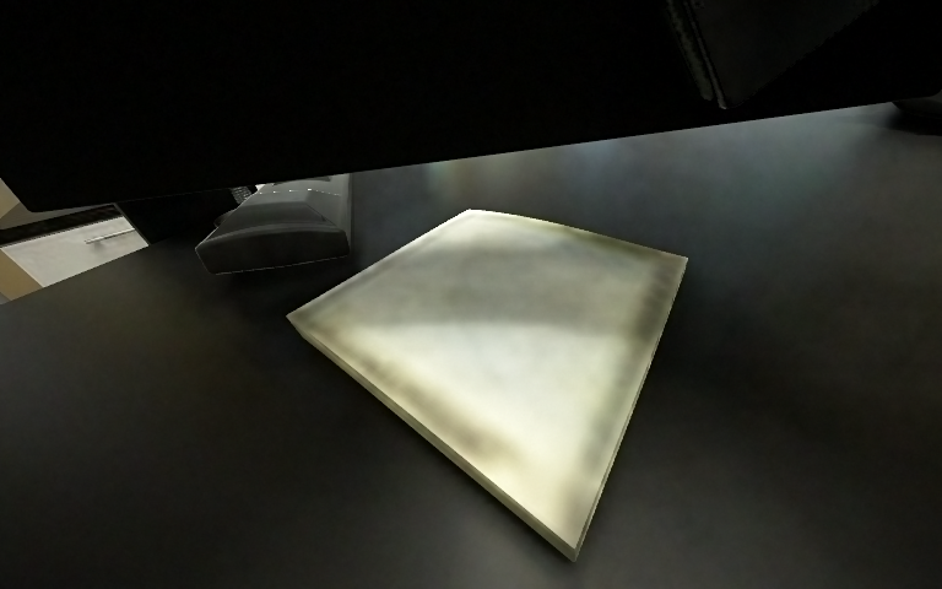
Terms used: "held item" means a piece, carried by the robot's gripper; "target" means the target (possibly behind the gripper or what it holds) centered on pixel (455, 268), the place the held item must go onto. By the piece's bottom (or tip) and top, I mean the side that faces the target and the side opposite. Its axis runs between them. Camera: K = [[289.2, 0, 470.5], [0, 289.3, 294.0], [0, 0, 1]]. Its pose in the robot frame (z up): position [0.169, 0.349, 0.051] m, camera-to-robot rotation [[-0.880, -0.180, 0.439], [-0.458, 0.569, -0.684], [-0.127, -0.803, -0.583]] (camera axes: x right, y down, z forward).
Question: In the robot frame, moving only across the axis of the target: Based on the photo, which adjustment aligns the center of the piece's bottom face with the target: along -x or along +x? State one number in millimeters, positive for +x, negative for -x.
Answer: -0.4

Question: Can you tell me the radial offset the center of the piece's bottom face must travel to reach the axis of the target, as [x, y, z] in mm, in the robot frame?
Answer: [-0.4, -0.2, 0.0]

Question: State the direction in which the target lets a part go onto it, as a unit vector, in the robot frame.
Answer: [0.00, 0.00, -1.00]

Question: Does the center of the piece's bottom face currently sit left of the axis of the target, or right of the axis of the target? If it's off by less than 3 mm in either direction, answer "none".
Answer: none

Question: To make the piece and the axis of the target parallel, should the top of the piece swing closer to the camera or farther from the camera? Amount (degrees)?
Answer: 1.0 deg farther

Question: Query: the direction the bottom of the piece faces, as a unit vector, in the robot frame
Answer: [0.01, -0.02, -1.00]

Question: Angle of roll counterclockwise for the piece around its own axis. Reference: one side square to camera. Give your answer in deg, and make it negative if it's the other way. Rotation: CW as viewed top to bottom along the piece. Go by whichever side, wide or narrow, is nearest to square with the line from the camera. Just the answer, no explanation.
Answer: -11.0
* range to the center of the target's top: 8.1 cm
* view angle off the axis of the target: 60.0 deg
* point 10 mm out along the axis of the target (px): (449, 235)
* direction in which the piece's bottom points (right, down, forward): [0.13, 0.79, 0.60]
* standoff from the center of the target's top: 33.1 mm
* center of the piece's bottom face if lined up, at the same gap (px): (431, 134)
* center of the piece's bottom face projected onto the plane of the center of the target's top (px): (454, 268)
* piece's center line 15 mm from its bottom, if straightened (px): (411, 42)
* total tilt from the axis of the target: 1.1 deg
